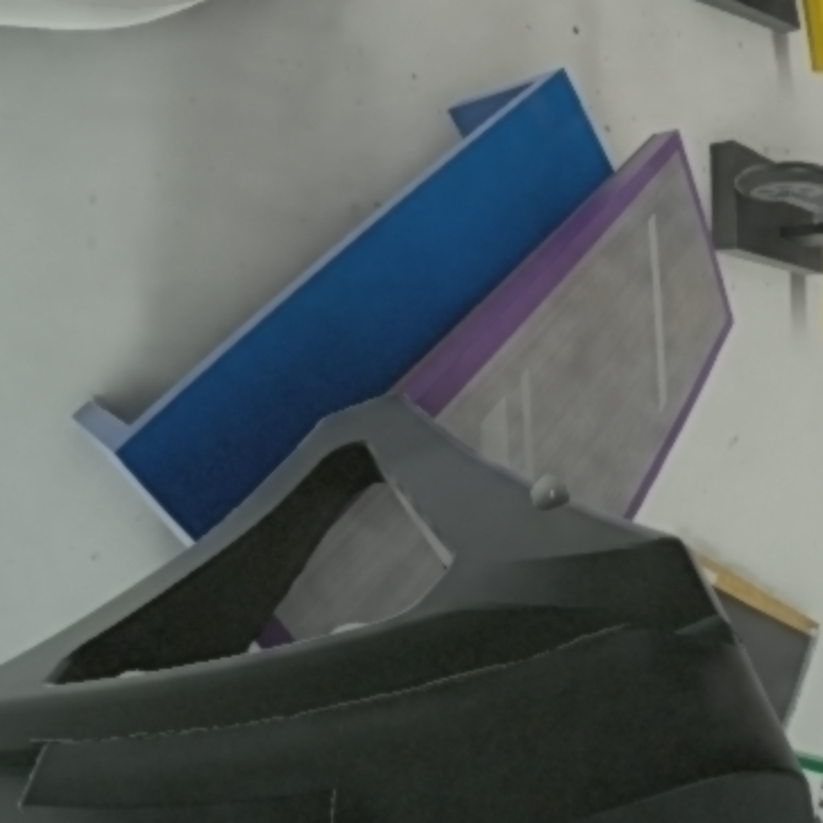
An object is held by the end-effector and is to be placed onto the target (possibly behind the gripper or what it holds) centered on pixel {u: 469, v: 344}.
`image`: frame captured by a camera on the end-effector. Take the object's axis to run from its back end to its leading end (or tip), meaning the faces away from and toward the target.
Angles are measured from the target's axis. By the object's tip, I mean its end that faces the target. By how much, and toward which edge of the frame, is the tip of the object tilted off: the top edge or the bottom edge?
3° toward the bottom edge
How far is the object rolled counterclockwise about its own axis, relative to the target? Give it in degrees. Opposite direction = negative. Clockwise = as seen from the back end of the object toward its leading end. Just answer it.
-7
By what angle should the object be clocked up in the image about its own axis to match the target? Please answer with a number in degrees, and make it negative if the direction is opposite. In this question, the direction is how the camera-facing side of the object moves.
-7
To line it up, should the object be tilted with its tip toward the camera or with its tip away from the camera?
Tilt it 8° with its tip away from the camera.
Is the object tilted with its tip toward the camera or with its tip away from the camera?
It's tilted 8° with its tip toward the camera.
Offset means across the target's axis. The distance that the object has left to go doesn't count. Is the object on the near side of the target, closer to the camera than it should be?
No
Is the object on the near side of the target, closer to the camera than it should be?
No
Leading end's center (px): (562, 405)
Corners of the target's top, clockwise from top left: (111, 453), (563, 65), (664, 277), (352, 689)
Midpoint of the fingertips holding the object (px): (463, 579)
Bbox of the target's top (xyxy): [111, 65, 664, 689]
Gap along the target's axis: 15 mm
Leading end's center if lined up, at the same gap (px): (516, 346)
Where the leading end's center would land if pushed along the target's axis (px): (515, 400)
